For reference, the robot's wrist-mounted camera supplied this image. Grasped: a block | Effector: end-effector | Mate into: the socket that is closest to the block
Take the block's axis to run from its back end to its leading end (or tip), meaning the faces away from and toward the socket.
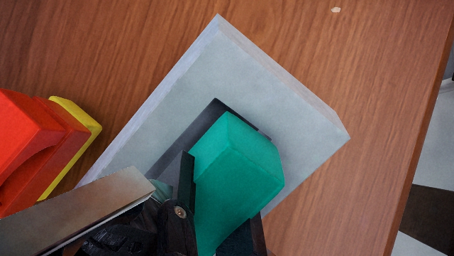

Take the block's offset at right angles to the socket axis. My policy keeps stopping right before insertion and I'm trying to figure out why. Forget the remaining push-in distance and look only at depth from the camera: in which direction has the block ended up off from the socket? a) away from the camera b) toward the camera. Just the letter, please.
a
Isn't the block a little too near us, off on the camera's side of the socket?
No
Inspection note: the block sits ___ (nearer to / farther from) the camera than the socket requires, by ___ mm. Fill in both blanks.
Farther from, 2.7 mm
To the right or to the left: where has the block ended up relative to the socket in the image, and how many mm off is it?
To the right, 5.0 mm
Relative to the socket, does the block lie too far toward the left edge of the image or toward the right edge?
It lies too far toward the right edge.
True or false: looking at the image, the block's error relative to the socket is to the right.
True
